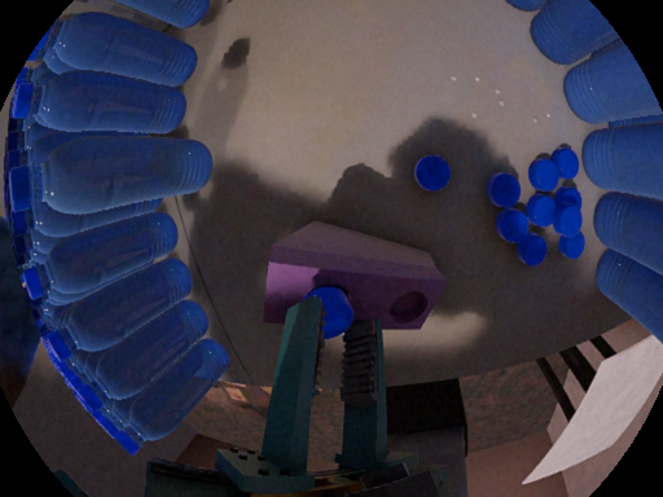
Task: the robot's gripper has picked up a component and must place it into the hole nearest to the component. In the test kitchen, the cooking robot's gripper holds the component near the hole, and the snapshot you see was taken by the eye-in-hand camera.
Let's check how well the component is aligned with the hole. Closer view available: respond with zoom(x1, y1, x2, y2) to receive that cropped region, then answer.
zoom(260, 250, 390, 380)
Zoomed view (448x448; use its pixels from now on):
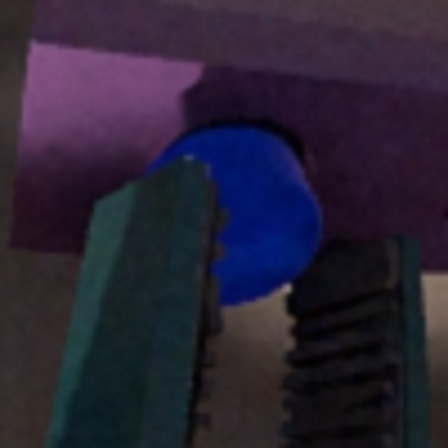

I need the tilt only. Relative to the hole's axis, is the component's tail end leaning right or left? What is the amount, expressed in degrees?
Right, 7.8°

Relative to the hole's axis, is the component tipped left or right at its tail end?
Right

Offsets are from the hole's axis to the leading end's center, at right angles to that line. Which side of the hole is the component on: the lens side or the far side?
the lens side

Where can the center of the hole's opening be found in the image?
[232, 184]

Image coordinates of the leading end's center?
[219, 196]

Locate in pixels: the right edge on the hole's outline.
[315, 168]

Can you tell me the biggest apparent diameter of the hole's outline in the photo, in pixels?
168 px

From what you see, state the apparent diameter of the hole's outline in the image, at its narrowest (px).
123 px

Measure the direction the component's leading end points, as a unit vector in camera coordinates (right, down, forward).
[-0.27, -0.45, 0.85]

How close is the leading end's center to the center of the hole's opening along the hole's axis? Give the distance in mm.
6.2 mm

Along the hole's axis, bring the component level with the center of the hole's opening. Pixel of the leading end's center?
[214, 172]

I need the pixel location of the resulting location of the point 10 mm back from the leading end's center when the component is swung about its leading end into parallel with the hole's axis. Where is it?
[226, 237]
